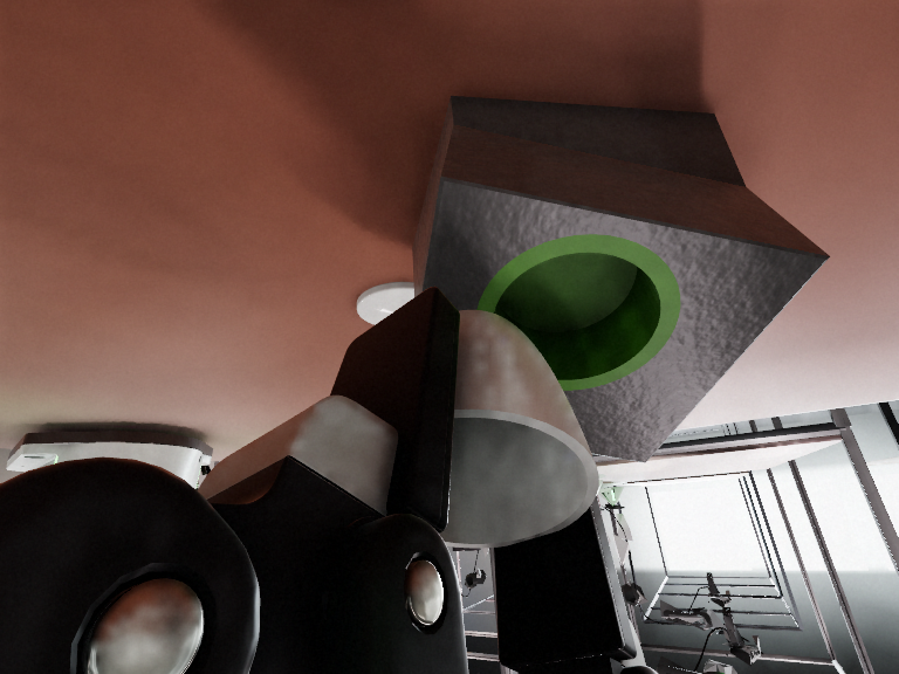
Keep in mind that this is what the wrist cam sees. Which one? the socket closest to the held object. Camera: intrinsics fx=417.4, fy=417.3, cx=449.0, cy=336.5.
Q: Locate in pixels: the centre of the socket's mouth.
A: (573, 324)
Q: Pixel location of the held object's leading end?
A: (470, 354)
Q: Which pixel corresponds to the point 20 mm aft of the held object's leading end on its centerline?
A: (471, 419)
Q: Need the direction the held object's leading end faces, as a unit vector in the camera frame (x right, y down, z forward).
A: [0.04, -0.63, 0.78]
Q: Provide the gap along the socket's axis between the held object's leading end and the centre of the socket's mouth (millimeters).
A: 12 mm
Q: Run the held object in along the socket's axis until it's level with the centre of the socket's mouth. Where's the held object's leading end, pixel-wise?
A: (472, 322)
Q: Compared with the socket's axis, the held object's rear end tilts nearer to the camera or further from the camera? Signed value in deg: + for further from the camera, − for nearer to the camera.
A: -1
